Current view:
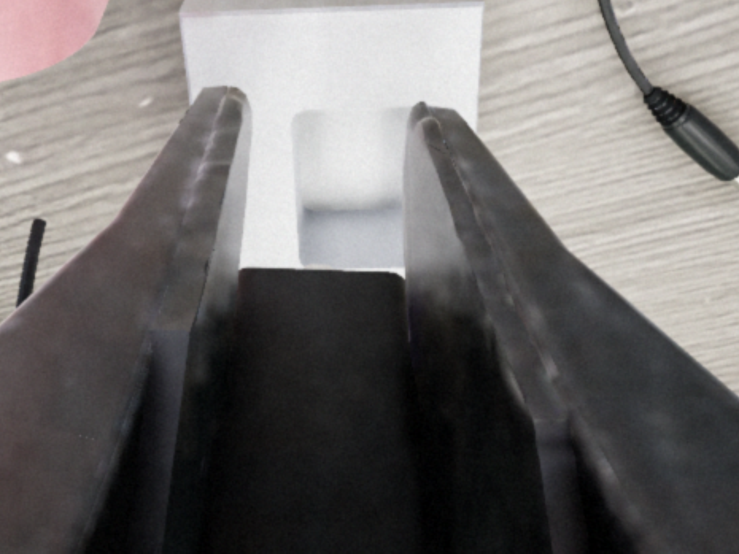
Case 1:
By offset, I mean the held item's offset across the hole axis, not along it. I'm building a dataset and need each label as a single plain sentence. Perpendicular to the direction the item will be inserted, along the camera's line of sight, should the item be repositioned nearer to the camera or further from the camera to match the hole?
It should be repositioned further from the camera.
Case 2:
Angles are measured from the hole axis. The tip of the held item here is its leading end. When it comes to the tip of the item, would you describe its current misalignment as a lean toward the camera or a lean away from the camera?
Away
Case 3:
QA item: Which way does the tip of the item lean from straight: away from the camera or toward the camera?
The tip leans 2° away from the camera.
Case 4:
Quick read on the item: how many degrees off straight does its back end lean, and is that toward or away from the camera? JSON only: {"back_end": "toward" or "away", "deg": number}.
{"back_end": "toward", "deg": 2}
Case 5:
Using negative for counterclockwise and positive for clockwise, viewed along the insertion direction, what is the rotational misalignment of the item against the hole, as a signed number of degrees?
+4°
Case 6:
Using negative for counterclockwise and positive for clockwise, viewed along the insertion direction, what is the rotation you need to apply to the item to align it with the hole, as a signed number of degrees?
-4°
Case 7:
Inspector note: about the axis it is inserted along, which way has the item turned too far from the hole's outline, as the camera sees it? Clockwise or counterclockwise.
clockwise
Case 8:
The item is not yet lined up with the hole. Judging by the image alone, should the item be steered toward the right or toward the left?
Toward the right
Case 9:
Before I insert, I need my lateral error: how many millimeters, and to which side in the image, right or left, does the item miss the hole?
9.7 mm, left
